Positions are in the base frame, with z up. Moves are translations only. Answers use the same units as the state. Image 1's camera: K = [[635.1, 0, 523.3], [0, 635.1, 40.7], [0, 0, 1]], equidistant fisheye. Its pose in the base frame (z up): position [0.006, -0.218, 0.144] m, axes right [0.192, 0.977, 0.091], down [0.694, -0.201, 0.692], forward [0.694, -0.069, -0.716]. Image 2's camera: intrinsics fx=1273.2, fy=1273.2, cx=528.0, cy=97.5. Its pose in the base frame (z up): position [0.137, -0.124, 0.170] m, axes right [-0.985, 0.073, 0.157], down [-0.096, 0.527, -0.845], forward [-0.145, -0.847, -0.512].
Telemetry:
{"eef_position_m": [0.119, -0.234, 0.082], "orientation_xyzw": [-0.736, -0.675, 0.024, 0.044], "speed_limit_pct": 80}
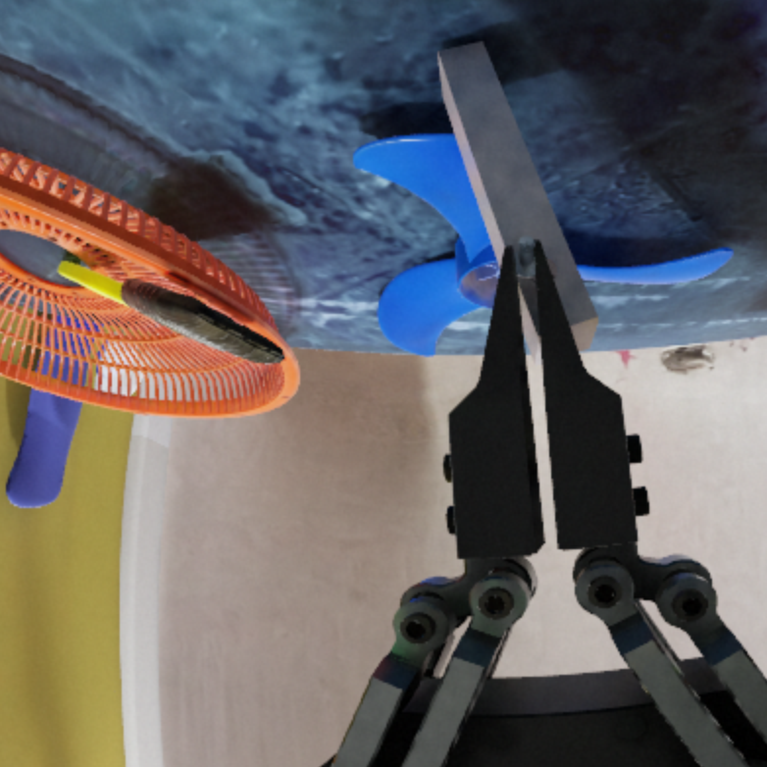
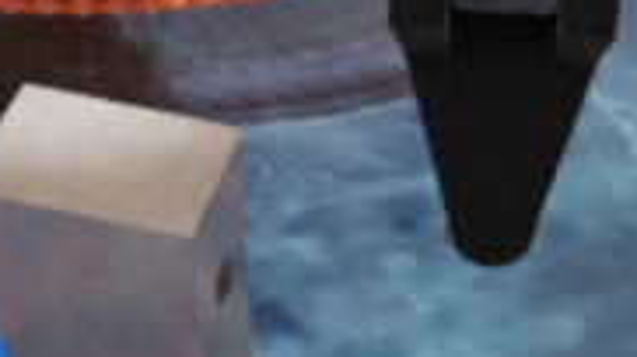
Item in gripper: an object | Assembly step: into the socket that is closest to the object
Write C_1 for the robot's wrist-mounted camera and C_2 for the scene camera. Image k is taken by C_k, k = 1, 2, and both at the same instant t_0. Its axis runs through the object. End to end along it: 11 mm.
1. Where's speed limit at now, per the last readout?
80%
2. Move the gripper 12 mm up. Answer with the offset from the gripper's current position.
[0.000, 0.000, 0.012]
